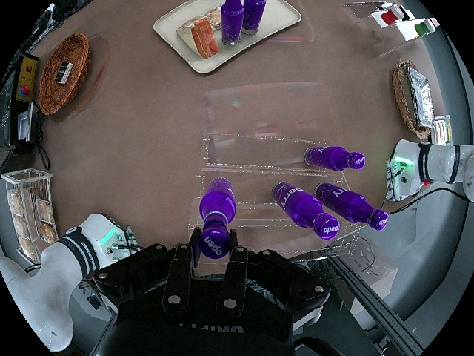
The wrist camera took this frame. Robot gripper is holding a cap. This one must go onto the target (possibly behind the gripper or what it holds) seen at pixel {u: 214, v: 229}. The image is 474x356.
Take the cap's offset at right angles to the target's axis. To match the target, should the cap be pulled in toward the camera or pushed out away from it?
Pulled in
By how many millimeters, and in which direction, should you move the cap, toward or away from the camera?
7.4 mm toward the camera
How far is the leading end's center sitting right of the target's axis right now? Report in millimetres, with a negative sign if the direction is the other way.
+2.1
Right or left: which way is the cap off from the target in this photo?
It's off to the right.
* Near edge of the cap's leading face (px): x=217, y=225
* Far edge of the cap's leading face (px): x=214, y=253
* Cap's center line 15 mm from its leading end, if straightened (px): x=214, y=247
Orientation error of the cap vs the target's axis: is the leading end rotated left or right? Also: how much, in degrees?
Right, 3°
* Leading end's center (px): x=215, y=239
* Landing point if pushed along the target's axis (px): x=216, y=236
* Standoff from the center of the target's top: 6.6 mm
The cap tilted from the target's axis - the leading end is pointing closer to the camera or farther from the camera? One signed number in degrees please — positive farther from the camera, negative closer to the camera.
+12
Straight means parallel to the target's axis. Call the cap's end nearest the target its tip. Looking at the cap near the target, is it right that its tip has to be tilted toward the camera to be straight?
Yes
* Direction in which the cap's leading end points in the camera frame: [-0.04, 0.06, 1.00]
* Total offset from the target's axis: 7.7 mm
